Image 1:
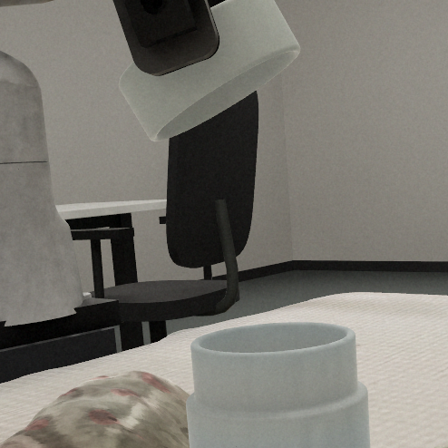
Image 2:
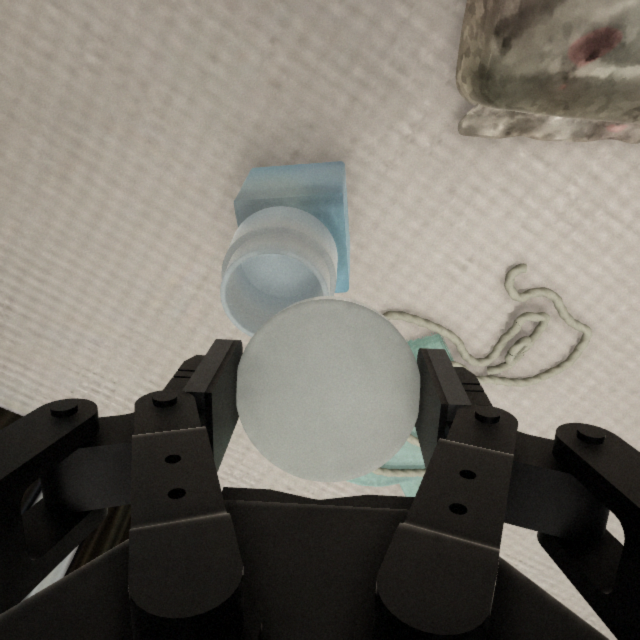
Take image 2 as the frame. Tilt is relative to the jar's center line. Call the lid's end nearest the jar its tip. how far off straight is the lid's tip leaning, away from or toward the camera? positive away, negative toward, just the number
+27°
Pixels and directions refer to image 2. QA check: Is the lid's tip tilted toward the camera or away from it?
The tip is tilted 27° away from the camera.
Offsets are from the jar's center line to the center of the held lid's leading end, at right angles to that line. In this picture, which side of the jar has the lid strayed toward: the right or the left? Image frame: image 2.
It has strayed toward the right.
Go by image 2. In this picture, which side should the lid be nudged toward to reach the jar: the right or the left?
It should be nudged toward the left.
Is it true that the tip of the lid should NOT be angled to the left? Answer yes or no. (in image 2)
no
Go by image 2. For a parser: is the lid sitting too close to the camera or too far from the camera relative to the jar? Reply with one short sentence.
It is too close to the camera.
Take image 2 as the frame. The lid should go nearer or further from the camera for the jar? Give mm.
Further, 14.6 mm.
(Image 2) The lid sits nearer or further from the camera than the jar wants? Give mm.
Nearer, 14.6 mm.
